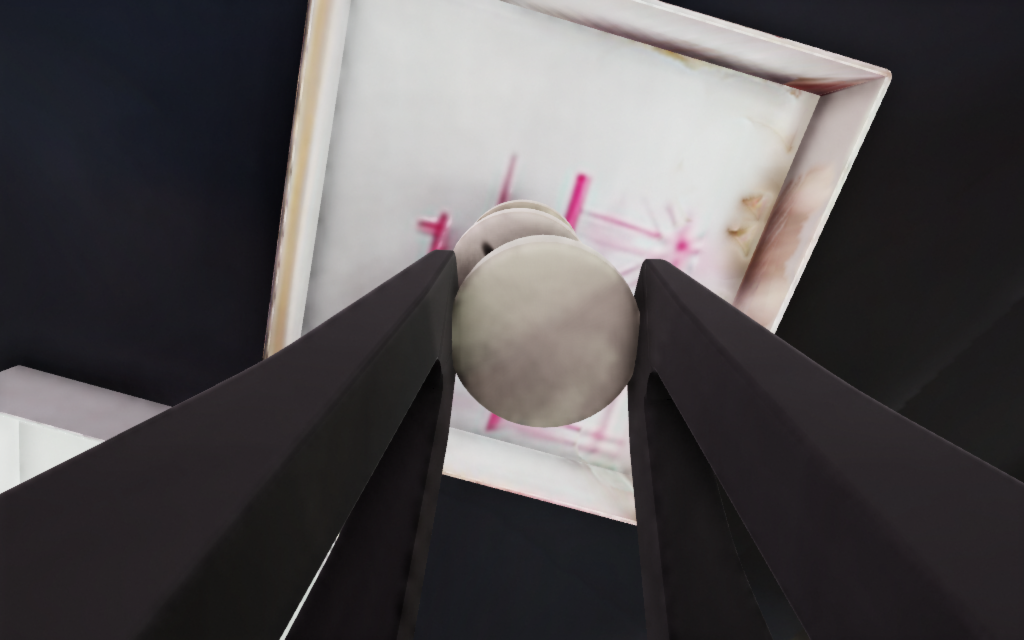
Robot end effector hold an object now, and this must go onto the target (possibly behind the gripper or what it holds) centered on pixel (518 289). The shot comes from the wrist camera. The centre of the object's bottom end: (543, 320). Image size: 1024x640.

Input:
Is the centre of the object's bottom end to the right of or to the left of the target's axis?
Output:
Right

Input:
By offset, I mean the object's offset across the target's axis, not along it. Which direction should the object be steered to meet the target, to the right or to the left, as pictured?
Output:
It should be steered to the left.

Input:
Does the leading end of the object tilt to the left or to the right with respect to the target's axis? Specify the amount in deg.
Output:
0°

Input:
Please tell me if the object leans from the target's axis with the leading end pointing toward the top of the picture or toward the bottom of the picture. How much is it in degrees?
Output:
Down, 1°

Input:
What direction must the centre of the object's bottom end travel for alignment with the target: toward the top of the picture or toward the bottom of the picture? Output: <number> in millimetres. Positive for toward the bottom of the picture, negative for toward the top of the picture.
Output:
-2.5

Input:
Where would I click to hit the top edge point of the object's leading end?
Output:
(544, 233)

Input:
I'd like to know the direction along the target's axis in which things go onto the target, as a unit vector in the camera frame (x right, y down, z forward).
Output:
[0.05, -0.28, 0.96]

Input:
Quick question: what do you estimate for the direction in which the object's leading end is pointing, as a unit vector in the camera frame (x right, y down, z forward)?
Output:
[0.06, -0.27, 0.96]

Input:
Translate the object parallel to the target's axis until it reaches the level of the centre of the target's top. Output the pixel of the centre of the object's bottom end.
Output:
(542, 303)
